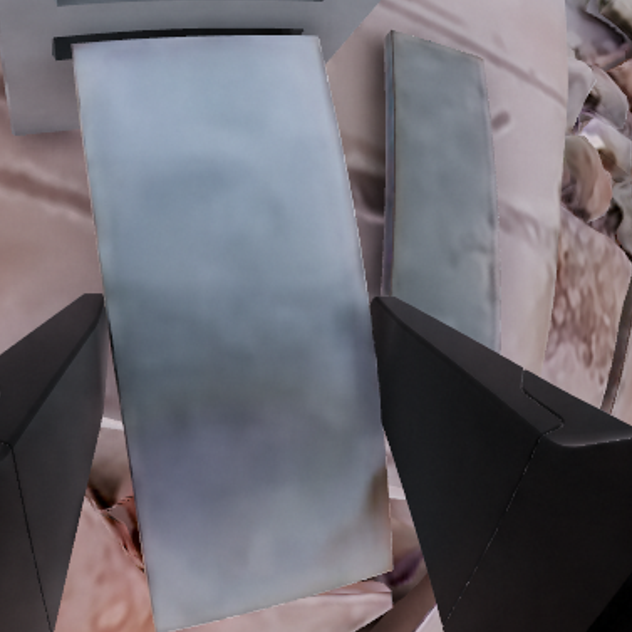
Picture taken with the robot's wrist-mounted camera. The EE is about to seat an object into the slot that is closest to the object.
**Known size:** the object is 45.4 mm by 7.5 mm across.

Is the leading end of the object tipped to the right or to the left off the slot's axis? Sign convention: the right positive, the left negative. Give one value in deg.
1
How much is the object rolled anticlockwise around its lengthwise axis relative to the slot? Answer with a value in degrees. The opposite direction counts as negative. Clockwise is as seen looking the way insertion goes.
3
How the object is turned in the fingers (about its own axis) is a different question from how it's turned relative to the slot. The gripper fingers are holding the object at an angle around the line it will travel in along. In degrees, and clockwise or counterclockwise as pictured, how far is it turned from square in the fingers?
8 degrees, clockwise
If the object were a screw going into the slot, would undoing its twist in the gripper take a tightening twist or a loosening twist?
It would take a loosening twist of 8 degrees.
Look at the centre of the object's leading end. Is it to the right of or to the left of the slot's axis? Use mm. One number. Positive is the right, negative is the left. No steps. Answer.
2.8
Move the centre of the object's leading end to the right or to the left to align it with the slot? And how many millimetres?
2.8 mm left
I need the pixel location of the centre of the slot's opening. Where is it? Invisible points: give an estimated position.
(180, 40)
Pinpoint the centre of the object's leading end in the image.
(196, 42)
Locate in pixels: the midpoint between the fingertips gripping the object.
(231, 322)
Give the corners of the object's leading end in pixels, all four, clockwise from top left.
(71, 42), (318, 30), (305, 48), (72, 61)
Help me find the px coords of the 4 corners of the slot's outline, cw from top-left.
(51, 36), (305, 28), (289, 50), (51, 61)
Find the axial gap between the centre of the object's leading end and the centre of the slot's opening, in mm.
0.9
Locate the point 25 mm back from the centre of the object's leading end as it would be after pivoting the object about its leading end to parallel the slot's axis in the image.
(220, 169)
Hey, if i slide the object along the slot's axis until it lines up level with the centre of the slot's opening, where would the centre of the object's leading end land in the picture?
(195, 38)
